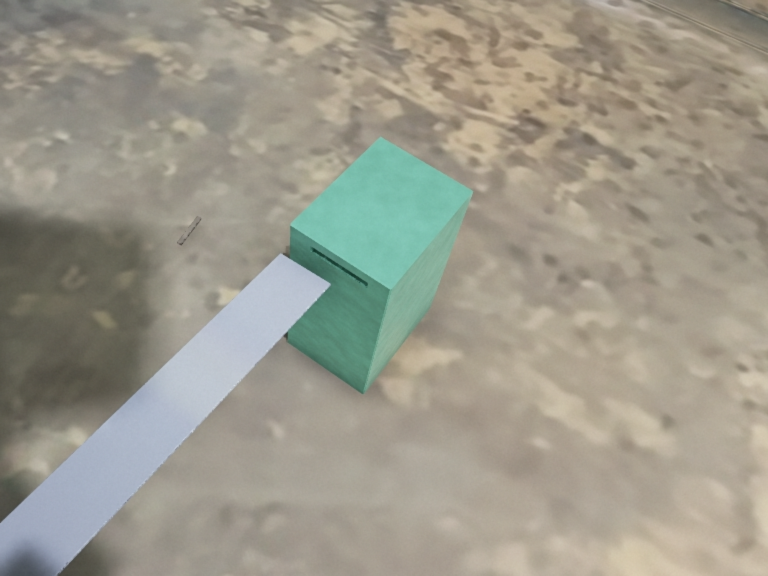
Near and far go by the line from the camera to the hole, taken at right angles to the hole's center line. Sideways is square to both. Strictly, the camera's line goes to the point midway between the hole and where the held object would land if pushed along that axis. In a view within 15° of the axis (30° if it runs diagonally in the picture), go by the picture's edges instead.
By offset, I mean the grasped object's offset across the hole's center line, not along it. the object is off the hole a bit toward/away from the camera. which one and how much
away, 7.5 mm

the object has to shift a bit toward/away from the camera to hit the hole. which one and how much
toward, 7.5 mm

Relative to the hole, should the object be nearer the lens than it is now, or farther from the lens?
Nearer

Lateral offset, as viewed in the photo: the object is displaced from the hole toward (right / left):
Left

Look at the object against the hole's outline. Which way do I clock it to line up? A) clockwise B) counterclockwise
A

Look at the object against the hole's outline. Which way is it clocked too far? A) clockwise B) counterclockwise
B

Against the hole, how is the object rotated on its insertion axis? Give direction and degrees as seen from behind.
Anticlockwise 5°
